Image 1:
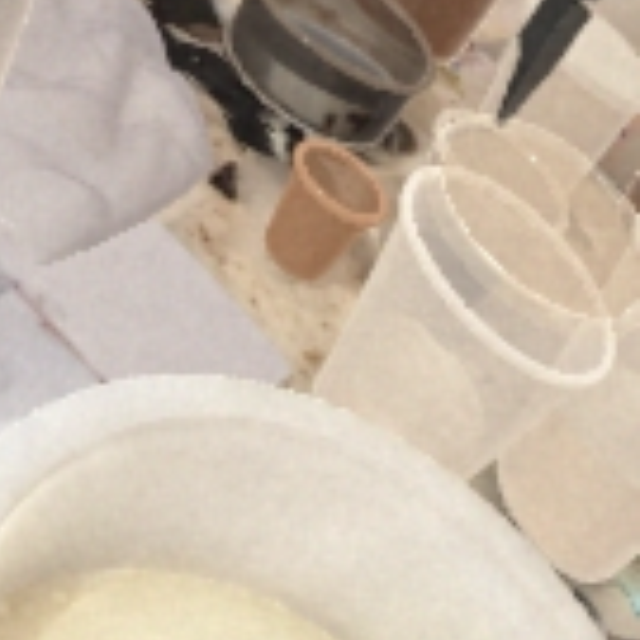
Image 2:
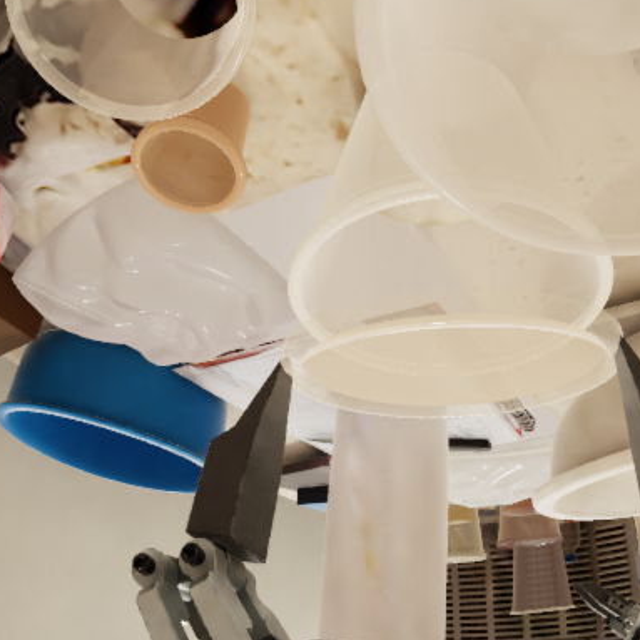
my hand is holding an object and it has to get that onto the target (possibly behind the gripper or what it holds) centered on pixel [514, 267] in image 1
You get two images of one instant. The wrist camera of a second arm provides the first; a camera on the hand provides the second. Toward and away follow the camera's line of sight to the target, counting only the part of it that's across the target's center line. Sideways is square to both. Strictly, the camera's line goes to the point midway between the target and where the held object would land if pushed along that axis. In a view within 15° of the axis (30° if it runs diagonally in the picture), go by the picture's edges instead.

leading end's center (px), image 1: (540, 228)
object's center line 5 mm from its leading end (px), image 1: (545, 218)
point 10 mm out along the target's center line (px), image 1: (528, 248)
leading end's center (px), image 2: (453, 361)
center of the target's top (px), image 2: (451, 306)
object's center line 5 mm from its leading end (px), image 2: (454, 376)
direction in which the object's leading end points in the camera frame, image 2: [-0.03, -0.87, 0.49]
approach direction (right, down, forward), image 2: [-0.02, -0.78, 0.63]
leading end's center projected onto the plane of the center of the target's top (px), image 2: (450, 308)
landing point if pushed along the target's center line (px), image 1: (512, 266)

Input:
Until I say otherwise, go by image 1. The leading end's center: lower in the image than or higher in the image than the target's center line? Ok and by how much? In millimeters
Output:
0.8 mm higher

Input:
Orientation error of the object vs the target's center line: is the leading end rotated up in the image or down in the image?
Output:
down

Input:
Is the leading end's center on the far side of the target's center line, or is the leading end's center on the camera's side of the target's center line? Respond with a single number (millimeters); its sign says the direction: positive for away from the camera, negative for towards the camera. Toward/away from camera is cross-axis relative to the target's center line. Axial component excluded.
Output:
-0.7

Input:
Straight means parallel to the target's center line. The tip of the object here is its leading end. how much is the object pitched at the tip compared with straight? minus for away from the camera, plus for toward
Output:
-8.4°

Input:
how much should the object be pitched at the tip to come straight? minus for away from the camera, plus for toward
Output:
+8.4°
